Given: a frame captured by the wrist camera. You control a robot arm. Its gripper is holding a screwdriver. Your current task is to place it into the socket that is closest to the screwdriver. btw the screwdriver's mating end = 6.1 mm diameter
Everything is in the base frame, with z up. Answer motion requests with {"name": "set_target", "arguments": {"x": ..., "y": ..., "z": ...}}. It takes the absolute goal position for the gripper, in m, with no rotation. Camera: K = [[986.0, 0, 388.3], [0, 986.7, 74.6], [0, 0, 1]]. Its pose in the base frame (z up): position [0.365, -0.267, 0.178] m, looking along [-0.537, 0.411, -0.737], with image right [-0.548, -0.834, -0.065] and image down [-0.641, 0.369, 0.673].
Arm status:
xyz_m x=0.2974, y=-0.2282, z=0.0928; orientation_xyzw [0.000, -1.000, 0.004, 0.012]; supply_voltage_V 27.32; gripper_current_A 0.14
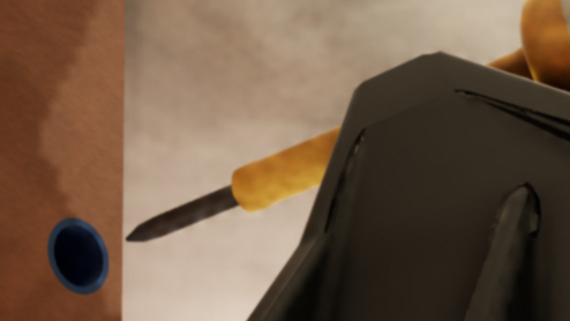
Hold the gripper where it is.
{"name": "set_target", "arguments": {"x": 0.2974, "y": -0.2282, "z": 0.0928}}

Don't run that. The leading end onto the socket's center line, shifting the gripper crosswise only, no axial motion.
{"name": "set_target", "arguments": {"x": 0.2975, "y": -0.2282, "z": 0.0921}}
